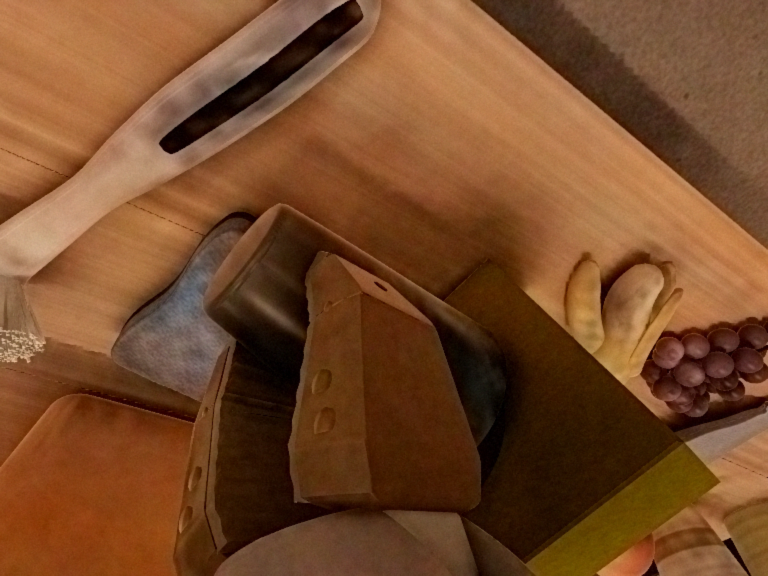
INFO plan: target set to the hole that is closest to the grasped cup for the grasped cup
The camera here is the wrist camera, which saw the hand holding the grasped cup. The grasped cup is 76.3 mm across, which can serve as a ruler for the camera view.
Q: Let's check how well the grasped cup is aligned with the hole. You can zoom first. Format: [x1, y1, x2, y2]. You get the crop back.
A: [240, 146, 670, 576]
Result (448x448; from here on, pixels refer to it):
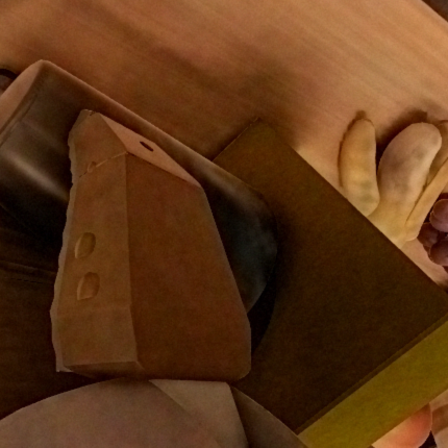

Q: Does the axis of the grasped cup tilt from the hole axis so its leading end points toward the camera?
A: Yes

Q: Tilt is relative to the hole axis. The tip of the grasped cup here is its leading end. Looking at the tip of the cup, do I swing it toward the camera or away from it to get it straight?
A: Away

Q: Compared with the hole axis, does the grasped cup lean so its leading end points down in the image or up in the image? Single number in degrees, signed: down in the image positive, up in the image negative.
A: 1

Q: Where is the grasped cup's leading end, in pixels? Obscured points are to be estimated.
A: [206, 258]

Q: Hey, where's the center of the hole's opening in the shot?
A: [200, 294]

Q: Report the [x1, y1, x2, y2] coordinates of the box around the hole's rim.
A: [138, 216, 276, 388]

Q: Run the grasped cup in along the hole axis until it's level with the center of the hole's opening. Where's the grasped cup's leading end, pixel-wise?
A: [217, 266]

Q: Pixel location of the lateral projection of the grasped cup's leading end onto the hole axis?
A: [188, 286]
